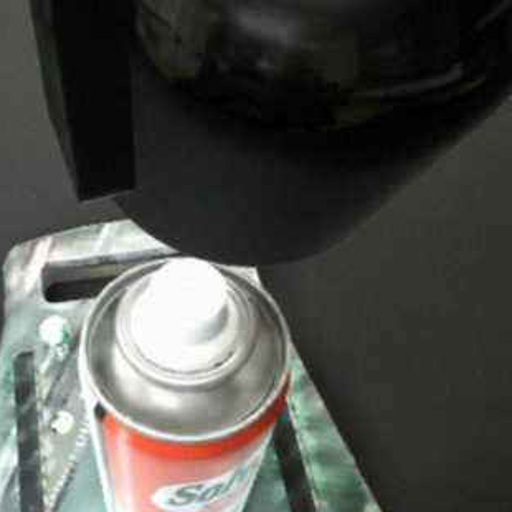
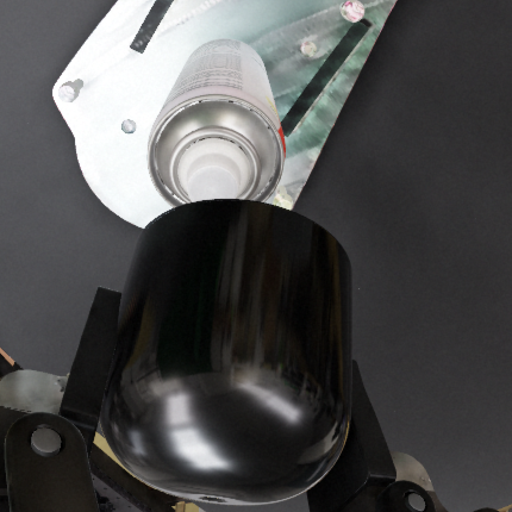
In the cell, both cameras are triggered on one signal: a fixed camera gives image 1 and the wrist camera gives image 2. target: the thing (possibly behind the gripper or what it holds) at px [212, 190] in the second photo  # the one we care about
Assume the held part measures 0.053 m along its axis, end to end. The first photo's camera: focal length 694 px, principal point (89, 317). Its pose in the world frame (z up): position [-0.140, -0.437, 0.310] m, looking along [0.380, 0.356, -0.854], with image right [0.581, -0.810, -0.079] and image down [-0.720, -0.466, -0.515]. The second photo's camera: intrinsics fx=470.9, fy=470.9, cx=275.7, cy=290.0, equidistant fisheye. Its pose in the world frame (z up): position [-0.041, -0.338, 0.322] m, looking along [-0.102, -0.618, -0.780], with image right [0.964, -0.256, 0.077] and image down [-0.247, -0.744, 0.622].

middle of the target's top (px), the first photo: (188, 288)
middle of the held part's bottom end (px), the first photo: (244, 107)
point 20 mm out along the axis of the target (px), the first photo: (193, 229)
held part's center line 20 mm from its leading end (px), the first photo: (279, 31)
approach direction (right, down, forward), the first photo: [0.08, 0.51, 0.85]
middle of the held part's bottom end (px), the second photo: (241, 274)
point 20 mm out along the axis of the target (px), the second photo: (209, 221)
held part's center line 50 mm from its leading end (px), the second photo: (214, 485)
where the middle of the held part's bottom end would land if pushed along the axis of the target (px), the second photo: (239, 191)
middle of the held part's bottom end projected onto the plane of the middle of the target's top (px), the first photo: (221, 268)

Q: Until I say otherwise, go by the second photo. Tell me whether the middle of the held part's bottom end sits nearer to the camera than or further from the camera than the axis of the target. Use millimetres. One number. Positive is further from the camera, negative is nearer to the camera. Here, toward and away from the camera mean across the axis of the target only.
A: +0.3

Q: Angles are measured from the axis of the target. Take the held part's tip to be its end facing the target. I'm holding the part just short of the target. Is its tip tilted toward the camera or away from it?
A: Toward the camera.

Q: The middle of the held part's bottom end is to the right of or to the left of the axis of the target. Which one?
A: right
